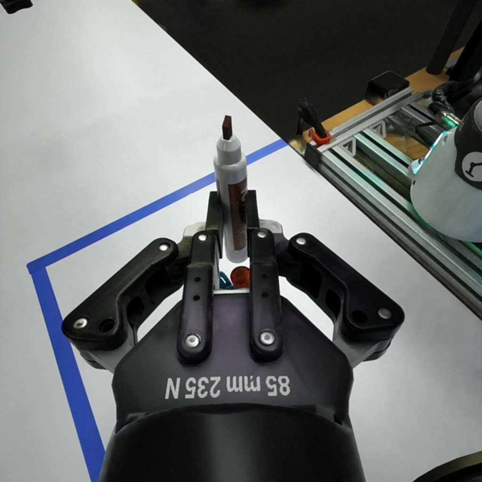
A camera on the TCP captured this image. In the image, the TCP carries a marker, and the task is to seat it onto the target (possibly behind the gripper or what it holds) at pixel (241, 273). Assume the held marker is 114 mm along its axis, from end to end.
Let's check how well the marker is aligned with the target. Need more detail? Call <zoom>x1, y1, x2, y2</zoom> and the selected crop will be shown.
<zoom>180, 190, 280, 290</zoom>
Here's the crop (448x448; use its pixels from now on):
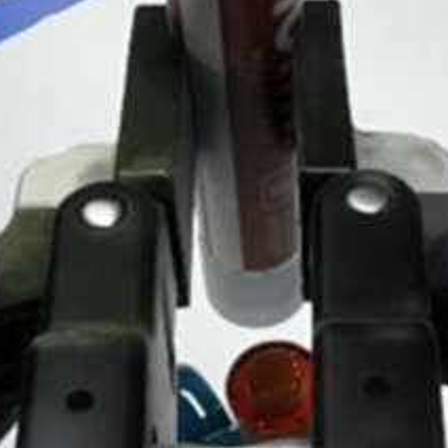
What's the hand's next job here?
Swing the marker's top 3.7 degrees closer to the camera, pivoting on its bottom. Shift the marker 0.9 mm right and 8.1 mm closer to the camera. Then push it straight on.
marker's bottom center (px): [257, 283]
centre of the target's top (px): [274, 373]
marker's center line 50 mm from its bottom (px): [242, 90]
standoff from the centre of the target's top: 18.7 mm
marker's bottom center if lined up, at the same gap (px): [268, 325]
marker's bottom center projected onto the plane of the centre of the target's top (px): [264, 333]
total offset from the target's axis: 8.1 mm
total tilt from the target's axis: 4.0 degrees
